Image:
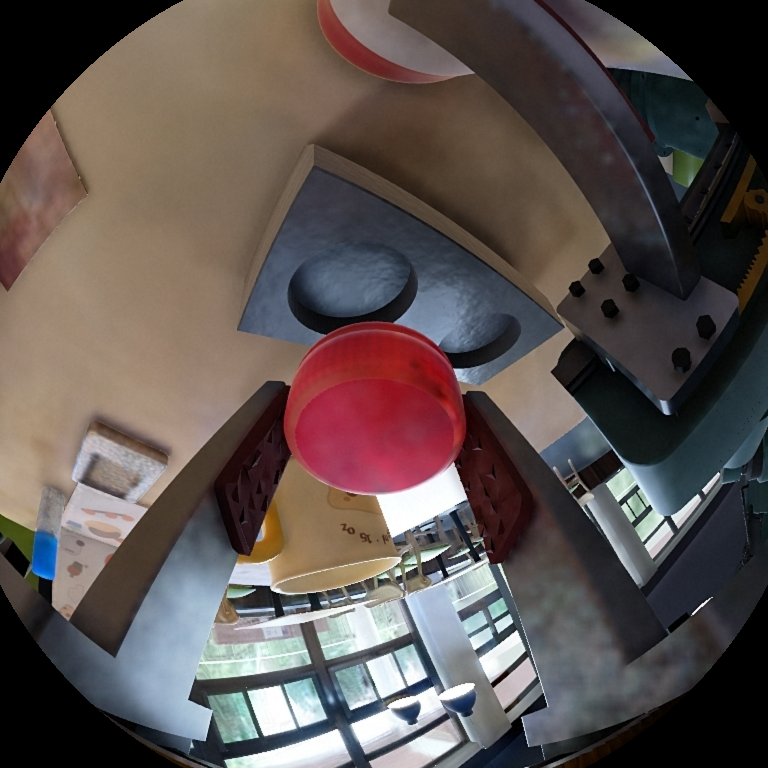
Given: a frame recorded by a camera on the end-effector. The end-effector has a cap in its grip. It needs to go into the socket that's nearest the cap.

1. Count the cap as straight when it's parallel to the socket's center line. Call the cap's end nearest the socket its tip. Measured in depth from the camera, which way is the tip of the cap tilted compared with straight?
Away from the camera

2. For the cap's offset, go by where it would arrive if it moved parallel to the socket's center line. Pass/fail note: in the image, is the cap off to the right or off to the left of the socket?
Off to the right

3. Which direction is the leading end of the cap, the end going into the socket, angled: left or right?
right

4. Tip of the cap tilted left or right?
Right

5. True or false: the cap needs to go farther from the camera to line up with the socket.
True
